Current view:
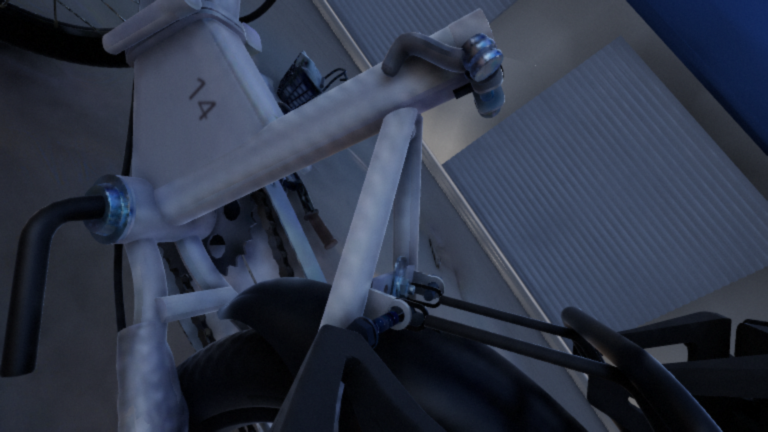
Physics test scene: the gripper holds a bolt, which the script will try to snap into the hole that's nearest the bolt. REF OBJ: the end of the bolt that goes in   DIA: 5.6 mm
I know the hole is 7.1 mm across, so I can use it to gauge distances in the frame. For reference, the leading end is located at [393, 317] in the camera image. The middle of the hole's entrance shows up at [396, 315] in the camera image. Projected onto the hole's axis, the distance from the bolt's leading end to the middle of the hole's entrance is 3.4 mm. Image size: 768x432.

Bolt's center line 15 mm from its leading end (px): [369, 330]
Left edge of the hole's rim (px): [387, 314]
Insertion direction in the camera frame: [0.34, 0.04, 0.94]
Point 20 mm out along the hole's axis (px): [378, 328]
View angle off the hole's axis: 22.7 degrees
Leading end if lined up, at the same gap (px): [393, 317]
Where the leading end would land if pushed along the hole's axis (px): [395, 315]
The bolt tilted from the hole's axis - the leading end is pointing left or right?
Right
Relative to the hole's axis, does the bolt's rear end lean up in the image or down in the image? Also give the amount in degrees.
Down, 5.9 degrees
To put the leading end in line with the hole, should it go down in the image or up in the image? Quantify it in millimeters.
0 mm
